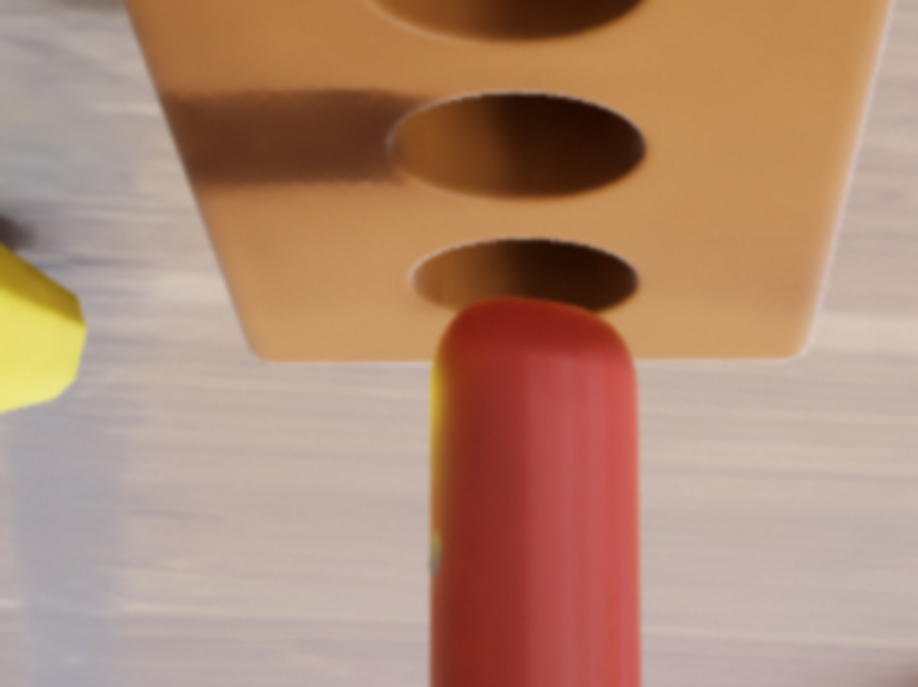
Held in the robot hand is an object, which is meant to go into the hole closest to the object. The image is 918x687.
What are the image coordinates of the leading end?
(533, 305)

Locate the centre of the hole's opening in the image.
(515, 150)

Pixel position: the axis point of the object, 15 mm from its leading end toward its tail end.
(517, 512)

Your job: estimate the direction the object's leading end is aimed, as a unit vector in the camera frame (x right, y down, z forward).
[0.08, -0.89, 0.44]

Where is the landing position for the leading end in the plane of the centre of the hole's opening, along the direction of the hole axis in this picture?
(532, 131)

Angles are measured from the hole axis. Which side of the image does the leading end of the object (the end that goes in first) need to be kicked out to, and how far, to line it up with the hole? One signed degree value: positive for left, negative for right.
5°

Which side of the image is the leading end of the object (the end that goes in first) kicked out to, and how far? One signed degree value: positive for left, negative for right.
-5°

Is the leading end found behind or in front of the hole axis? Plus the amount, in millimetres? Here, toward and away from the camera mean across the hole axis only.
3.3 mm in front

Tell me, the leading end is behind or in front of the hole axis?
in front

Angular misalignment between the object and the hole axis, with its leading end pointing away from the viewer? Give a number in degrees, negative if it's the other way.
-6

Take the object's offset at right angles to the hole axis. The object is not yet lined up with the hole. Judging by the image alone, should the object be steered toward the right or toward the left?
Toward the left

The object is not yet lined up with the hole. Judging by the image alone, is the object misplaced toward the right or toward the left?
Toward the right
